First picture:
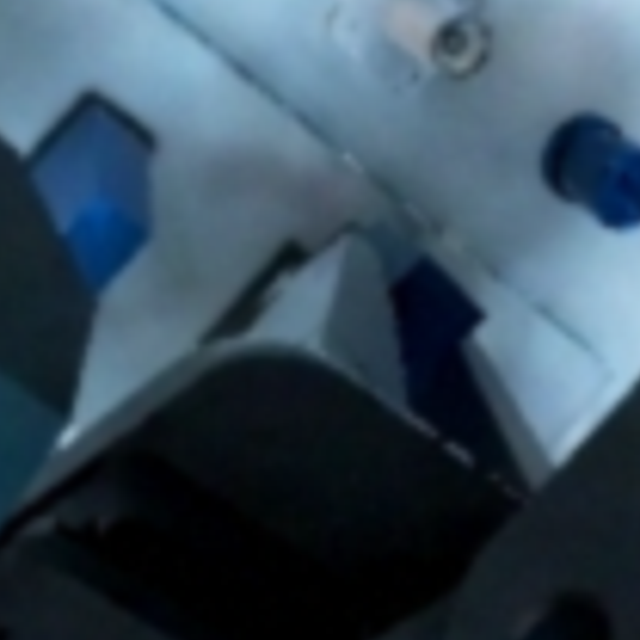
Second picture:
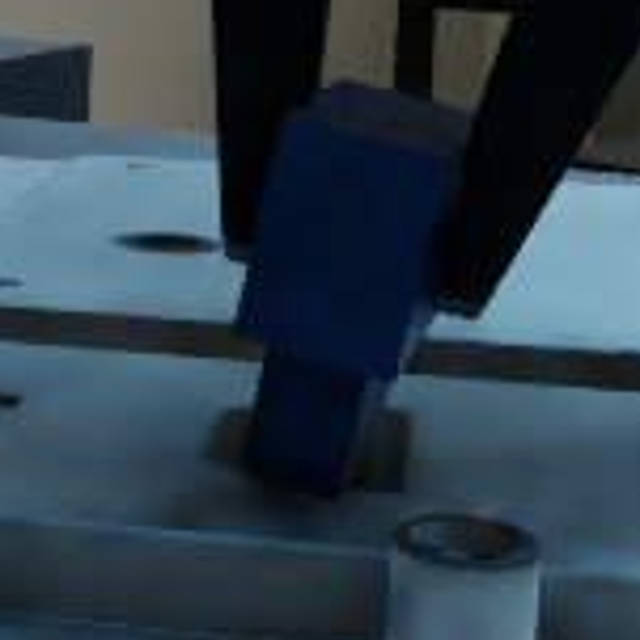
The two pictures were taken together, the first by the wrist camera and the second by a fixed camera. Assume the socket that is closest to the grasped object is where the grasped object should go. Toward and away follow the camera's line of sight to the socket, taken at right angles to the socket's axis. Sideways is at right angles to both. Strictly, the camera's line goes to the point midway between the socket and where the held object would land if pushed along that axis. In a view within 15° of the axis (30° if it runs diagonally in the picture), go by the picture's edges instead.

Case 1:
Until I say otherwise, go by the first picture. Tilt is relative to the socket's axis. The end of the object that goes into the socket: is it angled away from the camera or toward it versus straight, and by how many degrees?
Away from the camera, 11°

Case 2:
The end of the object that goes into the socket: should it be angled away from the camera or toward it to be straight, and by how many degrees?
Toward the camera, 11°

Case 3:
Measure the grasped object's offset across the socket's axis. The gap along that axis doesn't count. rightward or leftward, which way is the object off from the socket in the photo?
rightward

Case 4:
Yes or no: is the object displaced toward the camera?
Yes

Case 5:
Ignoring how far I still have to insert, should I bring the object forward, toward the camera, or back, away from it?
I should bring it back.
